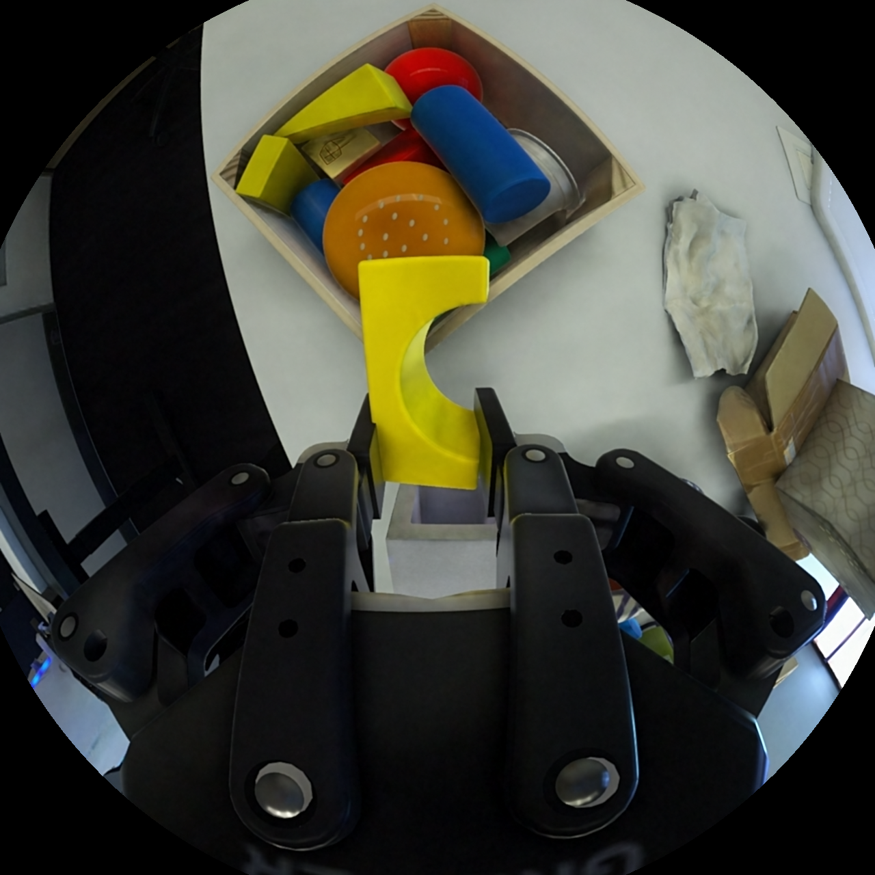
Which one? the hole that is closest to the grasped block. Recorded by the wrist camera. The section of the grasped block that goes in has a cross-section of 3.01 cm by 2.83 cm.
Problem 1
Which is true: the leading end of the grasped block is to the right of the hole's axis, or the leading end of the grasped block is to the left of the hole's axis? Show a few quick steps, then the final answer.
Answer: Leading end at [435, 457], hole at [453, 499]
Gap along the axis ≈ 27.5 mm
Pushed straight in, it lands at [437, 525]
Its miss has a component of 16.1 px to the left
Scale that way ≈ 2.64 px/mm
Offset = 16.1 / 2.64 = 6.1 mm
Answer: left

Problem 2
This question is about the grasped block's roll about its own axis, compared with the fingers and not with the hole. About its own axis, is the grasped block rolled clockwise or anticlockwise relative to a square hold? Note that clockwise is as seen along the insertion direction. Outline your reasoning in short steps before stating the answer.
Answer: Across its leading end, its midline runs from [392, 454] to [480, 461]
Square in the fingers, that would run from [391, 458] to [479, 456]
So it's rolled about 11° clockwise
Answer: clockwise

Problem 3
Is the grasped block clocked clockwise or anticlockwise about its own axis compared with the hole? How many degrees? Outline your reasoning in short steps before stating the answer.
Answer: Across its leading end, its midline runs from [392, 454] to [480, 461]
Matched to the hole, that would run from [391, 457] to [479, 457]
So it's rolled about 7° clockwise
Answer: clockwise, 7 deg

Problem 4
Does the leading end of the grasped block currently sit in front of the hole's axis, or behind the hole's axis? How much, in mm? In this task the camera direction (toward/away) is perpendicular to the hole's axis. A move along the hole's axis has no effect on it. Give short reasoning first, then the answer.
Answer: Leading end at [435, 457], hole at [453, 499]
Gap along the axis ≈ 27.5 mm
Pushed straight in, it lands at [437, 525]
Its miss has a component of 26.4 px toward the viewer
Scale that way ≈ 1.56 px/mm
Offset = 26.4 / 1.56 = 16.9 mm
Answer: in front, 16.9 mm

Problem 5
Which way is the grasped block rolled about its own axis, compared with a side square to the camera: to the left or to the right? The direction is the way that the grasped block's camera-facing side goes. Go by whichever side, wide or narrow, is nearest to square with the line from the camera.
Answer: left

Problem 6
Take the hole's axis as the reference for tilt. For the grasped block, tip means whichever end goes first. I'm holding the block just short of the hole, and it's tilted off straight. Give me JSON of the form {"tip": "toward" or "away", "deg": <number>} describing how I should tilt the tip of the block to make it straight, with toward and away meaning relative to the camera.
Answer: {"tip": "toward", "deg": 6}

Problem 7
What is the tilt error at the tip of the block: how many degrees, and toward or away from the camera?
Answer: 6° away from the camera
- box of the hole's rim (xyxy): [410, 478, 495, 524]
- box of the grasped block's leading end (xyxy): [378, 431, 482, 491]
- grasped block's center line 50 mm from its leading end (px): [431, 293]
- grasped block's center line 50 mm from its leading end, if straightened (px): [431, 292]
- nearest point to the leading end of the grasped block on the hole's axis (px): [453, 436]
